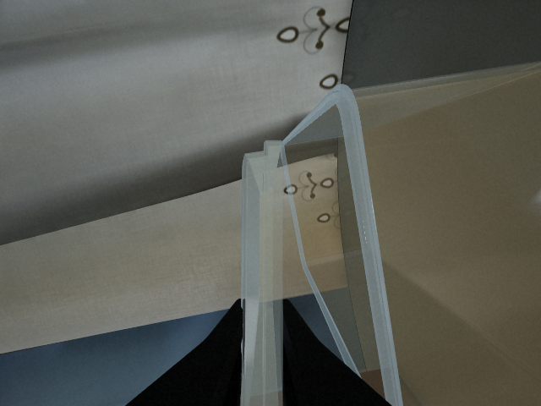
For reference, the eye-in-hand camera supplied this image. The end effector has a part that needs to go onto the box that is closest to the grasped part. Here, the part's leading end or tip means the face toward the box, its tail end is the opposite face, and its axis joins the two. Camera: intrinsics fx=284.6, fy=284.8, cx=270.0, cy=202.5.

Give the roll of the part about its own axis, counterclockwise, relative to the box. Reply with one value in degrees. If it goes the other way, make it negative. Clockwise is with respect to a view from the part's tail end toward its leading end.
10
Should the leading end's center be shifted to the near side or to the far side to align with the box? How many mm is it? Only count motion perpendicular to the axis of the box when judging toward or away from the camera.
Hard to tell from this view: somewhere between 45 mm to the near side and 29 mm to the near side. I'd look again from closer, or from another side.
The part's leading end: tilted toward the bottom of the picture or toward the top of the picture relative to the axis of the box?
Down
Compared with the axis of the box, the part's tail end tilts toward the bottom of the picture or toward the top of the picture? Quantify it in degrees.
Up, 12 degrees
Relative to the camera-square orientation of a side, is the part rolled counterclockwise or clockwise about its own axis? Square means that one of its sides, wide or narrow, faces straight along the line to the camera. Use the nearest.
Clockwise
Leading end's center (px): [275, 260]
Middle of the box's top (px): [309, 230]
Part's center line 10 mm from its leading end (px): [259, 260]
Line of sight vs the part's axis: 88 degrees
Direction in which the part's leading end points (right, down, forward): [1.00, 0.00, 0.01]
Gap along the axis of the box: 21 mm
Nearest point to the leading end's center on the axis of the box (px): [270, 237]
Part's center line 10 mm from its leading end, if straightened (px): [259, 263]
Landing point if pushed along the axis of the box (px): [307, 253]
